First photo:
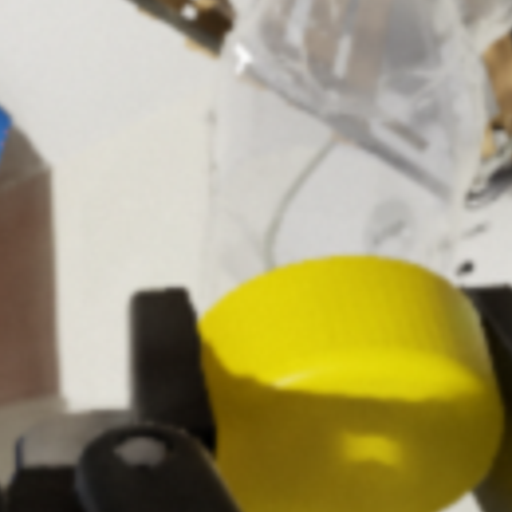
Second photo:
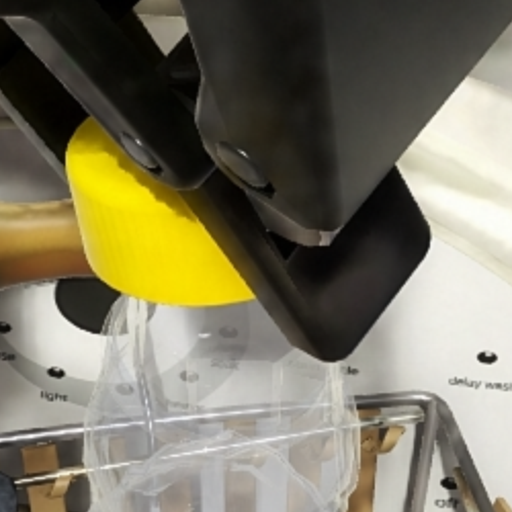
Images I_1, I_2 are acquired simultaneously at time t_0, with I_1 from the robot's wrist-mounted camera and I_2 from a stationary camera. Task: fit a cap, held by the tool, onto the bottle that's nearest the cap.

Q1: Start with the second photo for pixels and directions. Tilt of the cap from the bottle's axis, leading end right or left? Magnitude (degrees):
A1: right, 7°
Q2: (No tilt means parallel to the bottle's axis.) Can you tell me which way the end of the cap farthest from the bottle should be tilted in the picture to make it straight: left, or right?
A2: Right
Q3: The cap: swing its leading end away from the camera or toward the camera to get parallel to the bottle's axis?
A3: away
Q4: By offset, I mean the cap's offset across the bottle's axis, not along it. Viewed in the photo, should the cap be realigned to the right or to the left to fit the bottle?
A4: Right
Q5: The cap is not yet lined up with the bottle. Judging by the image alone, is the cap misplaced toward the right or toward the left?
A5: Toward the left
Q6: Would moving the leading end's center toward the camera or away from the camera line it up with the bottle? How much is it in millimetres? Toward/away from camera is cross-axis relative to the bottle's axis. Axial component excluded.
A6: toward, 1.7 mm
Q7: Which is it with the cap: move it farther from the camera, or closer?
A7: Move it closer to the camera, 1.7 mm.
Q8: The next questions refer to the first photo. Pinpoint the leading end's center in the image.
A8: (332, 355)
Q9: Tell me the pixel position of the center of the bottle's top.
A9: (314, 301)
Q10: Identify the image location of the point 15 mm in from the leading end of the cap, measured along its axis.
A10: (351, 461)
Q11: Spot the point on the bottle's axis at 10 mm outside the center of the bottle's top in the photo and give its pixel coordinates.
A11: (306, 363)
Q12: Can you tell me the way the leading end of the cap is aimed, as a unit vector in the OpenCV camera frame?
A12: [0.01, -0.66, 0.75]
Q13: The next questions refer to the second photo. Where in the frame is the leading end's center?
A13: (215, 229)
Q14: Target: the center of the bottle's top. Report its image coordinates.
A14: (234, 288)
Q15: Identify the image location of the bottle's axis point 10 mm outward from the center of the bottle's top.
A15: (234, 233)
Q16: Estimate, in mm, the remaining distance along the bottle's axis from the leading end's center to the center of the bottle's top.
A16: 9.1 mm
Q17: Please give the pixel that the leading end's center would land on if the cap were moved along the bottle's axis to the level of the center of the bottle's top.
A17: (216, 279)
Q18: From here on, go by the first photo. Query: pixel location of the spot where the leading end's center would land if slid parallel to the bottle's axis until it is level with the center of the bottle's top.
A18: (338, 299)
